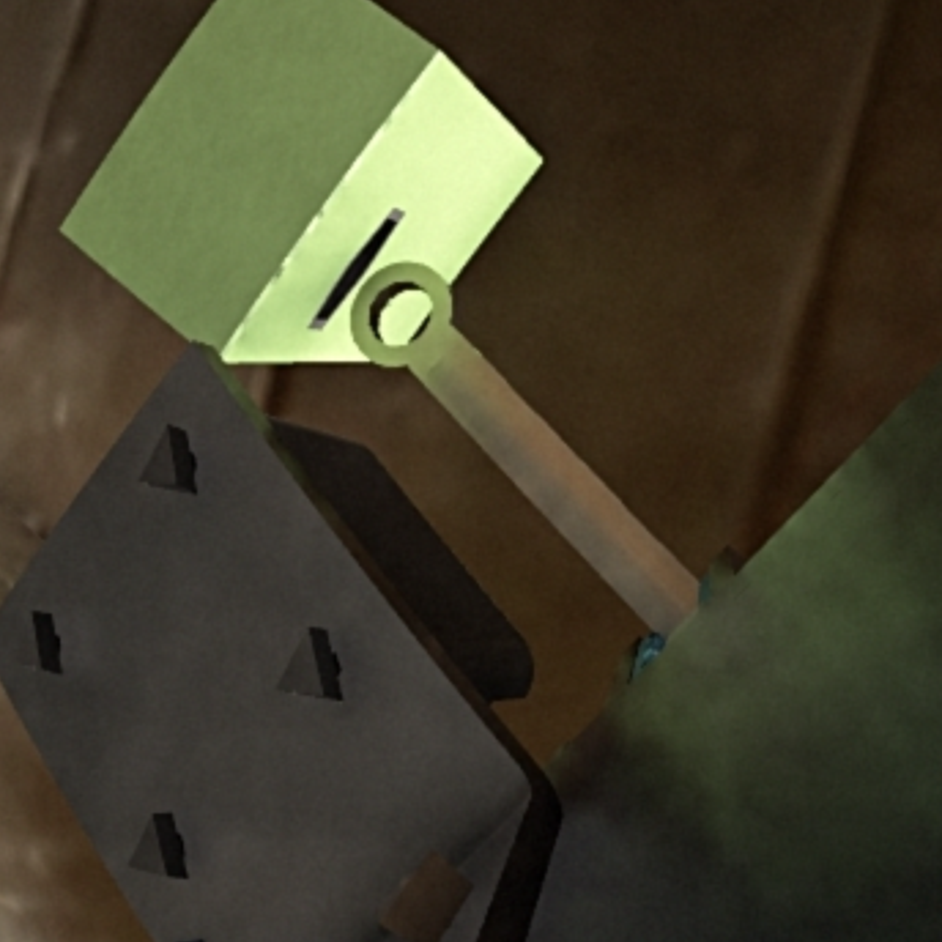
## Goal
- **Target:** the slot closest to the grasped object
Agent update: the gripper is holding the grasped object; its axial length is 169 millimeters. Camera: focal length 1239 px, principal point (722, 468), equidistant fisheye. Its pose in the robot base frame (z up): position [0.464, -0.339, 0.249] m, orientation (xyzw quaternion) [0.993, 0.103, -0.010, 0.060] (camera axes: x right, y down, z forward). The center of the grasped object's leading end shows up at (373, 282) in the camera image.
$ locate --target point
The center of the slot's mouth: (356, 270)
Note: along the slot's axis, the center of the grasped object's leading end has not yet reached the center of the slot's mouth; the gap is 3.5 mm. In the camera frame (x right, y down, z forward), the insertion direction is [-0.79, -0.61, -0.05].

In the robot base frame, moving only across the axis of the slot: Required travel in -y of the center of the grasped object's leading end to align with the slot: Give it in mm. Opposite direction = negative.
+0.1
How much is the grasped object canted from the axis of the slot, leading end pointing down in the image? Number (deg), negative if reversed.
-8.2
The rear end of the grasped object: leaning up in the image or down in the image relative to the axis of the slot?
Down
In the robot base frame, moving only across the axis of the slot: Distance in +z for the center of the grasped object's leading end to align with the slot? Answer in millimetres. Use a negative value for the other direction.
-0.4
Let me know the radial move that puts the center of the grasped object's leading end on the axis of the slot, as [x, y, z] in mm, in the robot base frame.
[0.0, -0.1, -0.4]
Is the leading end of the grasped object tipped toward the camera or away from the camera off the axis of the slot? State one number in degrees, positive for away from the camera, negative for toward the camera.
+14.6
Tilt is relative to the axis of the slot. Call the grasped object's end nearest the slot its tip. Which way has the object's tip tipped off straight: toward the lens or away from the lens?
Away from the lens, by 14.6°.
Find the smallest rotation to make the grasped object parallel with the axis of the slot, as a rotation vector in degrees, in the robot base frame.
[7, 14, 6]
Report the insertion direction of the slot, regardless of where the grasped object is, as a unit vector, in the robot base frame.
[-0.90, 0.43, 0.00]
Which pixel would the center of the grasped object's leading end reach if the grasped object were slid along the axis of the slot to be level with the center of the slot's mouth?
(356, 269)
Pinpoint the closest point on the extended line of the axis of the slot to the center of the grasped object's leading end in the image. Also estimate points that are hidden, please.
(373, 283)
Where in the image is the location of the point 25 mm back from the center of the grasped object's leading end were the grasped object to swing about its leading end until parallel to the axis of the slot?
(497, 379)
